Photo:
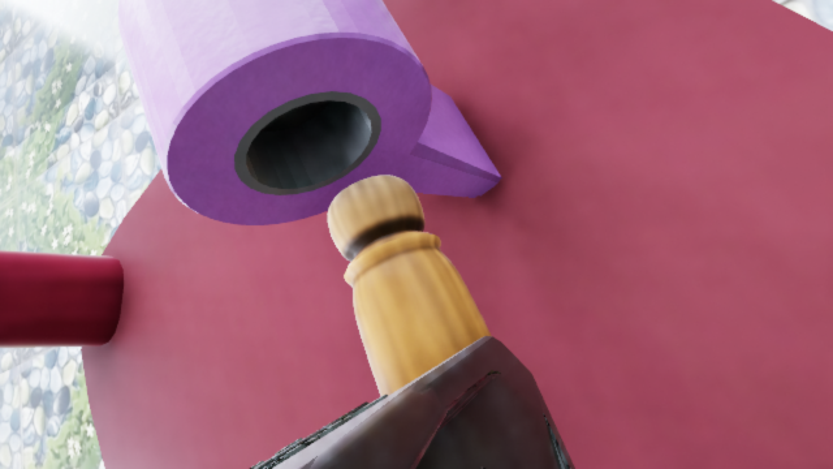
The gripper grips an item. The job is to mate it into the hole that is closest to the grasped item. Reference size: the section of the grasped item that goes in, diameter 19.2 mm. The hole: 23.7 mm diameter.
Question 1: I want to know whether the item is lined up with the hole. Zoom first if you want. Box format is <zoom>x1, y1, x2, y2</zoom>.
<zoom>200, 60, 560, 420</zoom>
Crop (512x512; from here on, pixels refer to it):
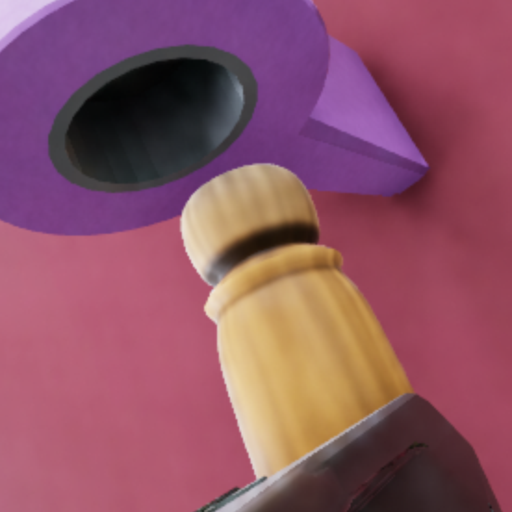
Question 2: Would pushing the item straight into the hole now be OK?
No. Swing the item's back end 4 degrees right, pivoting on its leading end. Shift the item 5.4 mm left and 10.5 mm closer to the camera. Then push it straight in.
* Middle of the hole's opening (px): [158, 126]
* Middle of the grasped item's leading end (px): [237, 194]
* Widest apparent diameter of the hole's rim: 188 px
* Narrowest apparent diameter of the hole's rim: 112 px
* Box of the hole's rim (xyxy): [65, 57, 243, 183]
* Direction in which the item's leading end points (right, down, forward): [-0.38, -0.85, 0.36]
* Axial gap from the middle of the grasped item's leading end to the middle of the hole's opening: 8.2 mm
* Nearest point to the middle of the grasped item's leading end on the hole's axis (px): [182, 176]
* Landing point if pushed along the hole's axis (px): [214, 148]
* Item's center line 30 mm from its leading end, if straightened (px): [333, 388]
